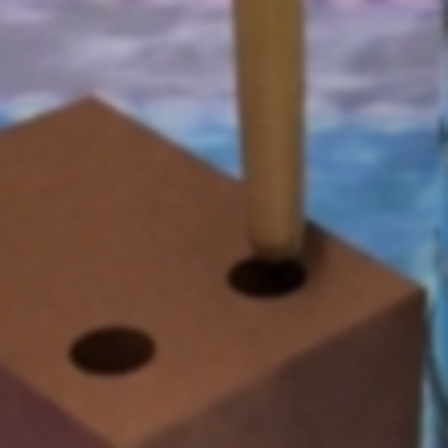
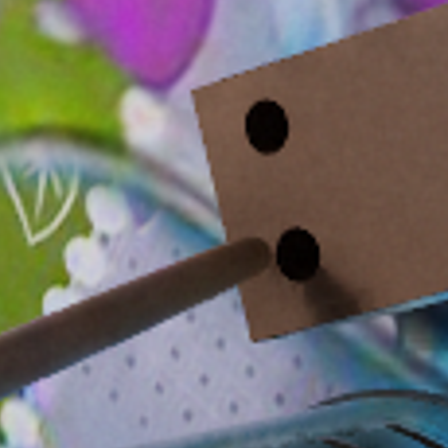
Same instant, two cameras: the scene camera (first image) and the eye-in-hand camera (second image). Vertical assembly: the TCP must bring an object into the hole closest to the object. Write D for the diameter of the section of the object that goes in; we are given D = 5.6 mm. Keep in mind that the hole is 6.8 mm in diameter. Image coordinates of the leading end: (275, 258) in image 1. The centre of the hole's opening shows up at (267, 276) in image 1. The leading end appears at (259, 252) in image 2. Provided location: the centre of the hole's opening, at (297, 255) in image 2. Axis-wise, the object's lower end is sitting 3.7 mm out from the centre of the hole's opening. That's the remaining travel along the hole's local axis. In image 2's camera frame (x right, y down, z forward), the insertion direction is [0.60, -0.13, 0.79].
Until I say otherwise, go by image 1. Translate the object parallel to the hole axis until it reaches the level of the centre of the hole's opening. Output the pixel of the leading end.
(275, 295)
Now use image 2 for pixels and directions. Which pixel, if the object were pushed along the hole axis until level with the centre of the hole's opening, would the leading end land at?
(278, 248)
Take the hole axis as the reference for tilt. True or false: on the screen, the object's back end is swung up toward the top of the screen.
False
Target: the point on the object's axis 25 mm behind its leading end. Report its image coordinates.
(166, 293)
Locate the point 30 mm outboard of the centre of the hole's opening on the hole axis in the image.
(138, 282)
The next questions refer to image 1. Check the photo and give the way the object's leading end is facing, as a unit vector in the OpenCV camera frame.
[-0.02, 0.96, 0.27]
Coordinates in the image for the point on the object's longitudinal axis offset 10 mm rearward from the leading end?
(272, 143)
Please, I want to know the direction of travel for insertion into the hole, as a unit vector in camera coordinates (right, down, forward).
[-0.08, 0.87, 0.48]
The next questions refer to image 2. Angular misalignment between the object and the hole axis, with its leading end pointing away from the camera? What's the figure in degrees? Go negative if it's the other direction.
11
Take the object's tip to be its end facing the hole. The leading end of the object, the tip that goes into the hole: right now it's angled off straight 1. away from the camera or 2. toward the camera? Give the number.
1
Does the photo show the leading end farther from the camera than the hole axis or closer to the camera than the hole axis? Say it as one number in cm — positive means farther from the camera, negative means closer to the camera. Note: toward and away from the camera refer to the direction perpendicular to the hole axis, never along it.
0.3
